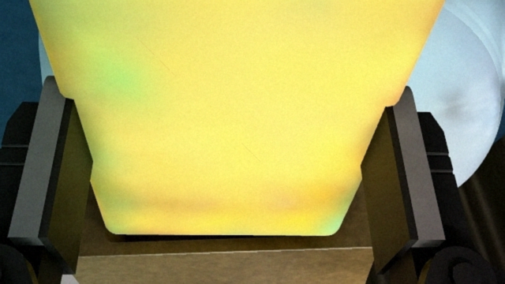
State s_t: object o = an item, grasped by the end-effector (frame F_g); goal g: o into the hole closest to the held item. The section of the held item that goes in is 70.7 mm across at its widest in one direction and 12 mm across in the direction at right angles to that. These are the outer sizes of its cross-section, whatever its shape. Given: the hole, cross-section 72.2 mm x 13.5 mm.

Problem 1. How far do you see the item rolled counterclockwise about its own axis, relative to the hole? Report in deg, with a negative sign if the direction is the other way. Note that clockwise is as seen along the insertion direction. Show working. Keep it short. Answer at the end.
Across its leading end, its midline runs from [111, 219] to [331, 222]
Matched to the hole, that would run from [111, 218] to [331, 223]
So it's rolled about 1° counterclockwise
=> 1
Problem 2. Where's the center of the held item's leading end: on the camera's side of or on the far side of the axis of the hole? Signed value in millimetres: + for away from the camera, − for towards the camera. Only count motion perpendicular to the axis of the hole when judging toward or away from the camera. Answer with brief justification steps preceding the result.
Leading end at [223, 221], hole at [218, 219]
Gap along the axis ≈ 4.8 mm
Pushed straight in, it lands at [224, 228]
Its miss has a component of 9.4 px towards the camera
Scale that way ≈ 2.77 px/mm
Offset = 9.4 / 2.77 = 3.4 mm
=> -3.4
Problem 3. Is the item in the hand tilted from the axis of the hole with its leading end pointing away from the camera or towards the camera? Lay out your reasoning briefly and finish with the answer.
If it were straight, the item would be seen about 29° from end-on
It's seen about 28° from end-on
Its rear end leans 29 - 28 = 1° towards the camera, so its leading end points away from the camera
=> Away
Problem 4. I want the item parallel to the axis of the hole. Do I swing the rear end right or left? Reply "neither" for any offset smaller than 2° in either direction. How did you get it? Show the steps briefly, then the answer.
Leading end at [223, 221]
50 mm back along its center line: [231, 119]
If it were straight, that would be at [206, 117]
The difference has a component of 23.5 px right
At about 4.3 px/mm, that's 23.5 / 4.3 = 5.5 mm
Its rear end leans asin(5.5 / 50) = 6° that way, so its leading end points left
=> Left
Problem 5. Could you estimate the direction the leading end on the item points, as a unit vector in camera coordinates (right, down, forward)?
[-0.08, 0.60, 0.80]
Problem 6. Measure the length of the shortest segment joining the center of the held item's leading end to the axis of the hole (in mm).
3.8 mm
